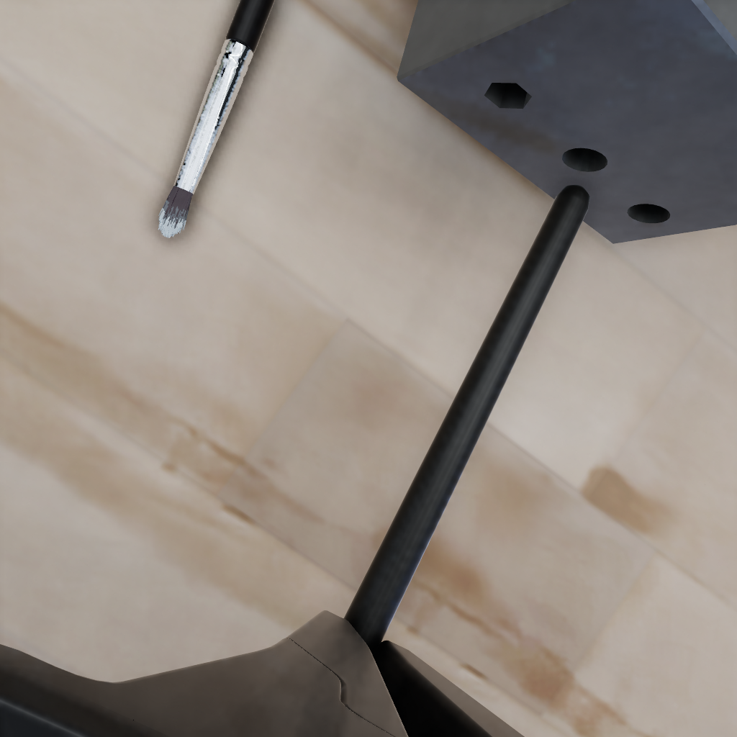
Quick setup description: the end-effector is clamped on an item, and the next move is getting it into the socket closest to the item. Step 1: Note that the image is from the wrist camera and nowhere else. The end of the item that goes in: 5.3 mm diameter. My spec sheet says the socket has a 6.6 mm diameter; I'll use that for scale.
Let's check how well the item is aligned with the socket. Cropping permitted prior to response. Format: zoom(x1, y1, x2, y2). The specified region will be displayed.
zoom(380, 60, 690, 370)
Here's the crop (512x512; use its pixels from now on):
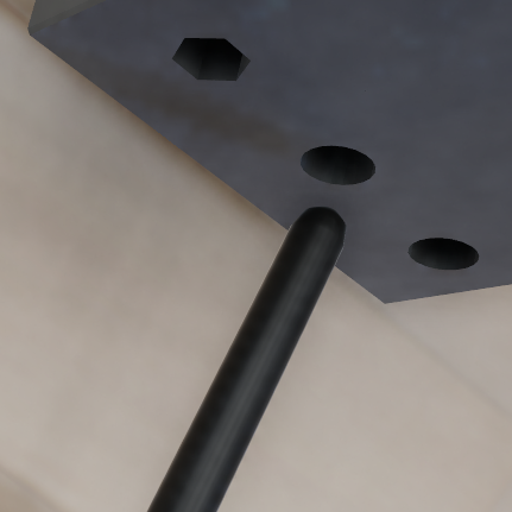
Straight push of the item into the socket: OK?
No. Swing the item's tail end 13° to the right and 4° nearer to the camera, pivoting on its leading end. Then slide it straight in.
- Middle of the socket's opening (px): [337, 165]
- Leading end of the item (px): [329, 212]
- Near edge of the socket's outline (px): [341, 146]
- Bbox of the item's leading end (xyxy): [306, 198, 352, 225]
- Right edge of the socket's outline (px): [375, 171]
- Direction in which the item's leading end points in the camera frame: [0.45, -0.89, 0.10]
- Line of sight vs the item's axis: 66°
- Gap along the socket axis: 5 mm
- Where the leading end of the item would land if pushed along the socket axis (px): [339, 165]
